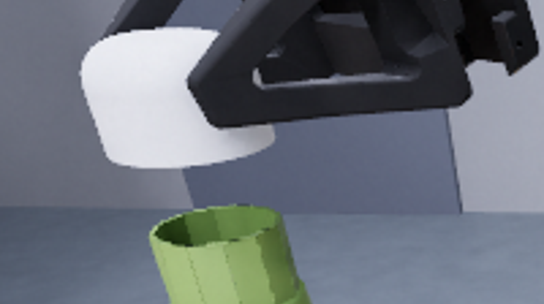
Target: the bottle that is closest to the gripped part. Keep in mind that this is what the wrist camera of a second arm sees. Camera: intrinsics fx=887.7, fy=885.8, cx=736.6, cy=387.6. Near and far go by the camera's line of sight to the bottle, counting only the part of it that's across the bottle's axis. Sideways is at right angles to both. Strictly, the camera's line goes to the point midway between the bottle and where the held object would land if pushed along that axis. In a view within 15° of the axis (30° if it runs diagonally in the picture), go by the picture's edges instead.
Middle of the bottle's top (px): [216, 224]
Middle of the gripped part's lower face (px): [194, 145]
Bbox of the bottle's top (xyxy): [149, 204, 280, 246]
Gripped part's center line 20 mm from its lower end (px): [172, 74]
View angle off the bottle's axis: 72°
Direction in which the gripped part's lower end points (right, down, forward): [-0.01, 0.86, 0.51]
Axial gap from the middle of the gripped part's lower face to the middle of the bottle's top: 27.1 mm
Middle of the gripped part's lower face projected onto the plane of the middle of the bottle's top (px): [220, 233]
